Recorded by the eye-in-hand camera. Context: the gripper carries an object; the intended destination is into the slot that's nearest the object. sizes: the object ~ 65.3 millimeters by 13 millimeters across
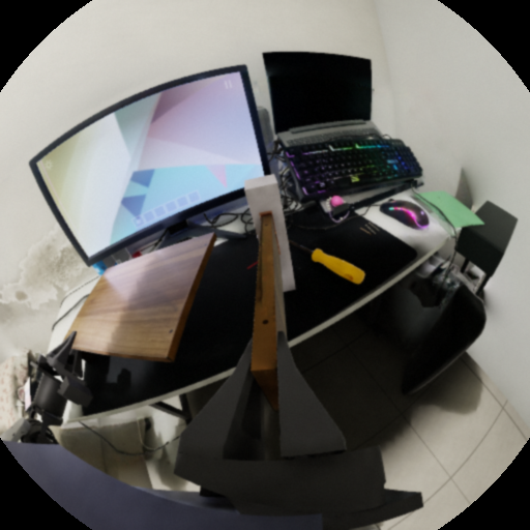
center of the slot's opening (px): (270, 235)
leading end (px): (271, 238)
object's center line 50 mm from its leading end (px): (271, 257)
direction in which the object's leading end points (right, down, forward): [0.01, -0.54, 0.84]
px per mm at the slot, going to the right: 0.7

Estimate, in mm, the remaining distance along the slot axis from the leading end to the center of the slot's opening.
Hard to tell at this size: roughly 4 to 34 mm. A closer look would settle it.
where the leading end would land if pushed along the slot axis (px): (270, 235)
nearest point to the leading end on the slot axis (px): (271, 238)

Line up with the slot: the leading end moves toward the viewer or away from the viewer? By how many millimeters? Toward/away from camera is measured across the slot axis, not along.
0 mm

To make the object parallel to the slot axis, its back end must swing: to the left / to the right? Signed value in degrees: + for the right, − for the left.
4

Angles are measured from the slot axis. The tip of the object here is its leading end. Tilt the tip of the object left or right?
Left

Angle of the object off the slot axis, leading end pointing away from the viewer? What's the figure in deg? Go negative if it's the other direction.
9
